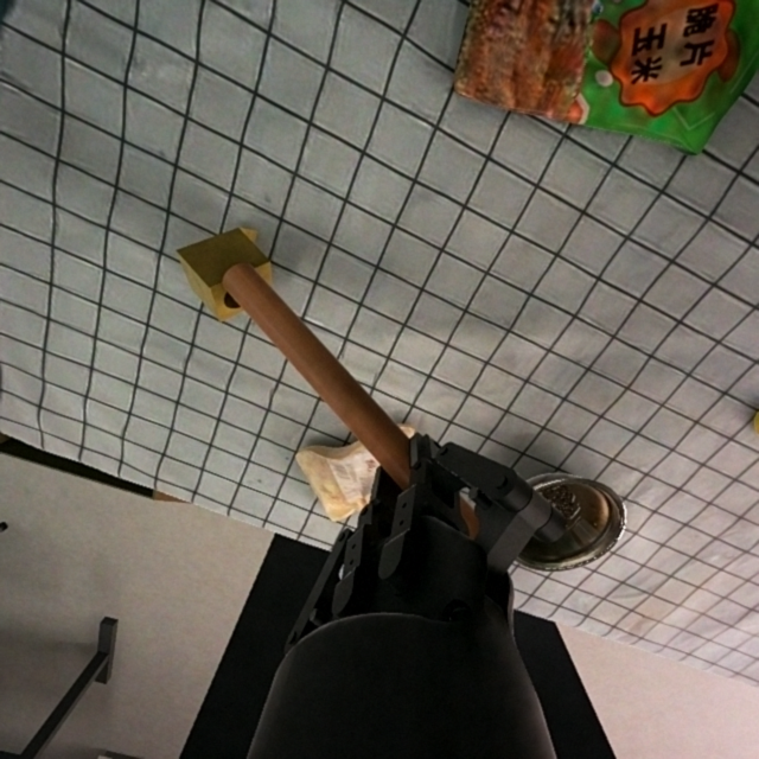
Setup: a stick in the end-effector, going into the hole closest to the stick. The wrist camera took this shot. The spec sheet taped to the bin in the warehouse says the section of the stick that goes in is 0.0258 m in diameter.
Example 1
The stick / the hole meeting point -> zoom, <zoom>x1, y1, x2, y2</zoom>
<zoom>200, 190, 370, 360</zoom>
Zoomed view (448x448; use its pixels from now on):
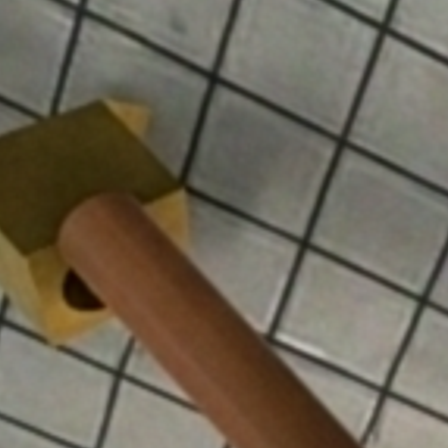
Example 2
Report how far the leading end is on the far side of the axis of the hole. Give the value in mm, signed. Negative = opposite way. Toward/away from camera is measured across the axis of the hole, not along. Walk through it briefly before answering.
Leading end at [100, 228], hole at [105, 276]
Gap along the axis ≈ 0.0 mm
Pushed straight in, it lands at [100, 228]
Its miss has a component of 40.8 px towards the camera
Scale that way ≈ 2.28 px/mm
Offset = 40.8 / 2.28 = 17.9 mm
Answer: -17.9
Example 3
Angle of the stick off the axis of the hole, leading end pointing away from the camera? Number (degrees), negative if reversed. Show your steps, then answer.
If it were straight, the stick would be seen about 53° from end-on
It's seen about 53° from end-on
Its tail end leans 53 - 53 = 0°
Answer: 0
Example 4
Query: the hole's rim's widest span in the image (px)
95 px
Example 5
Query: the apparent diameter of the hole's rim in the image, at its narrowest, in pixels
59 px
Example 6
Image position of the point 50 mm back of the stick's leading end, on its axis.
[212, 352]
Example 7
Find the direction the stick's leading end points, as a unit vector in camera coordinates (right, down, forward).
[-0.67, -0.72, 0.15]
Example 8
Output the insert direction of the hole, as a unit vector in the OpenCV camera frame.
[-0.68, -0.72, 0.15]
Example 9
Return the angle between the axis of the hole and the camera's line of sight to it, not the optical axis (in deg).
55 degrees
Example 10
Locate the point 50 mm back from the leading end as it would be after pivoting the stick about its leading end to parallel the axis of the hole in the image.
[213, 351]
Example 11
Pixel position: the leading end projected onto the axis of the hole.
[105, 276]
